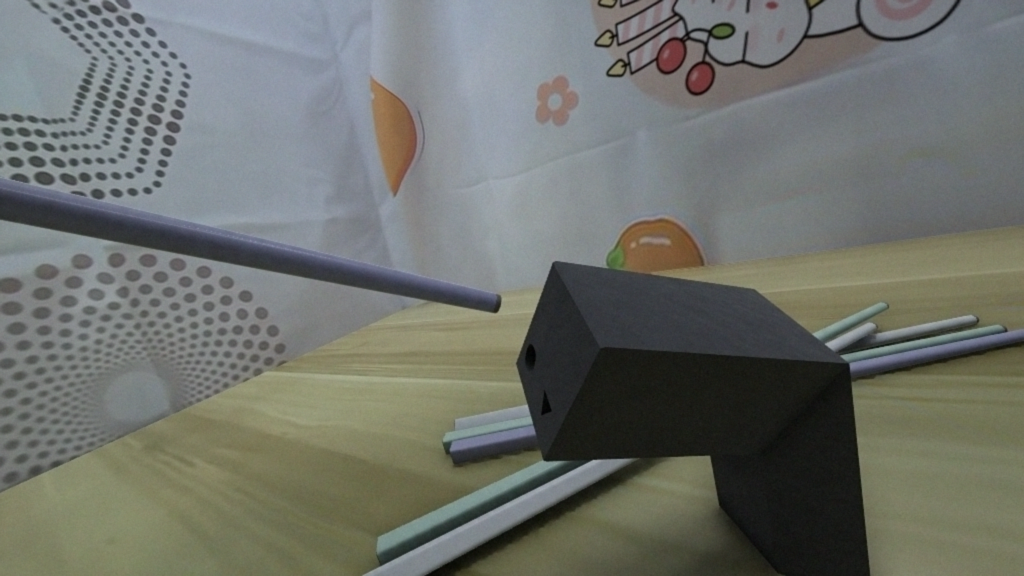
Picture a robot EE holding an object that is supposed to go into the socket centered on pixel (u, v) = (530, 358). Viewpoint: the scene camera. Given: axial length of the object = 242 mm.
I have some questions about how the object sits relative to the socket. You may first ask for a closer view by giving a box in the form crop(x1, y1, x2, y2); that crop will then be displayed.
crop(350, 190, 580, 420)
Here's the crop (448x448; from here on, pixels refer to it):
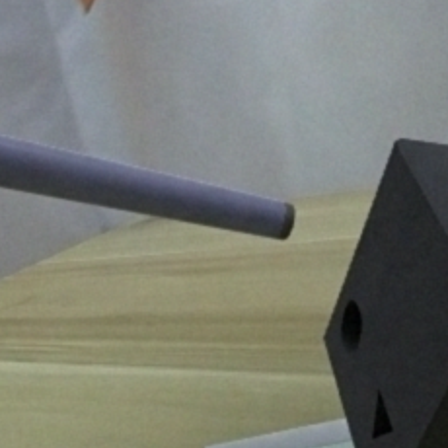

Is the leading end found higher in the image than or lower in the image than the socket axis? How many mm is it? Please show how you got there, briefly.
Leading end at (289, 222), socket at (351, 328)
Gap along the axis ≈ 8.8 mm
Pushed straight in, it lands at (367, 230)
Its miss has a component of 99.1 px toward the top of the picture
Scale that way ≈ 9.21 px/mm
Offset = 99.1 / 9.21 = 10.8 mm
Final answer: 10.8 mm higher

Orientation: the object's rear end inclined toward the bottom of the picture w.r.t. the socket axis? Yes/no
No

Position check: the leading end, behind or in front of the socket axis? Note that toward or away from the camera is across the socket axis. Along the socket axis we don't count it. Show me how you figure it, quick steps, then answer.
Leading end at (289, 222), socket at (351, 328)
Gap along the axis ≈ 8.8 mm
Pushed straight in, it lands at (367, 230)
Its miss has a component of 9.2 px toward the viewer
Scale that way ≈ 3.39 px/mm
Offset = 9.2 / 3.39 = 2.7 mm
Final answer: In front
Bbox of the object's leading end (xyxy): [282, 203, 296, 241]
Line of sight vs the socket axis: 69°
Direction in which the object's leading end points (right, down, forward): [0.92, 0.21, 0.33]
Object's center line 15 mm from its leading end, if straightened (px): (143, 208)
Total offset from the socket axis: 11.1 mm
